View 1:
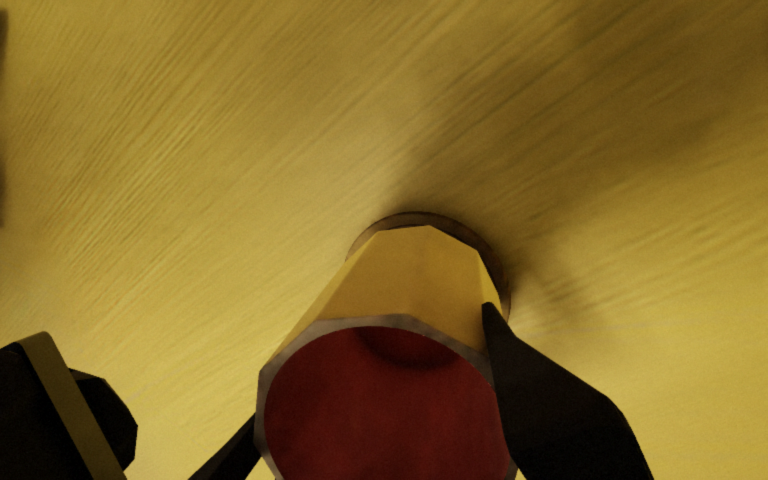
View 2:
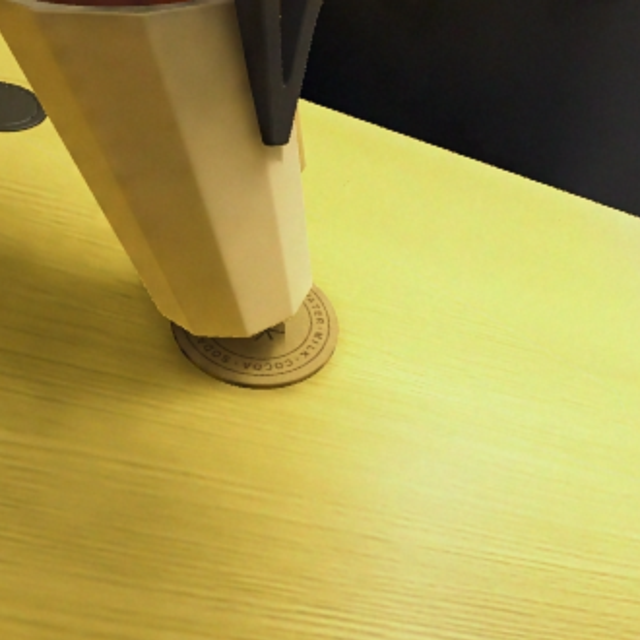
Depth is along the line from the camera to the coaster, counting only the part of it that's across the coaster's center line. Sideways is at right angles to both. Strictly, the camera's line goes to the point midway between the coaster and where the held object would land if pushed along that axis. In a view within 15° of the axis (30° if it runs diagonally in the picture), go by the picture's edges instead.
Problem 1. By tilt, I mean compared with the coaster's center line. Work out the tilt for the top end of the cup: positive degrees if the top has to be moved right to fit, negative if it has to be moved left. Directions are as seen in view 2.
+10°

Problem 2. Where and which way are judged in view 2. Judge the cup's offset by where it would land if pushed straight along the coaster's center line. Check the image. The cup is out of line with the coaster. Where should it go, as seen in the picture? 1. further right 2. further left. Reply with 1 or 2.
1

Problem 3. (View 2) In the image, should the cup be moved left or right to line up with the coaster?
Right

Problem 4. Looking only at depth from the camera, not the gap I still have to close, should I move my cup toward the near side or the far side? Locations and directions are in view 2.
Toward the far side.

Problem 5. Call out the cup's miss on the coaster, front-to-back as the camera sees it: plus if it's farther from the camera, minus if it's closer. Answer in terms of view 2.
-2.3 mm

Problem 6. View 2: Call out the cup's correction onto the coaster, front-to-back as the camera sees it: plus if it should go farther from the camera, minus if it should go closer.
+2.3 mm

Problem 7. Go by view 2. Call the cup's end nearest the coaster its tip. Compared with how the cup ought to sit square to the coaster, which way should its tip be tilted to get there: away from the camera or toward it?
Away from the camera
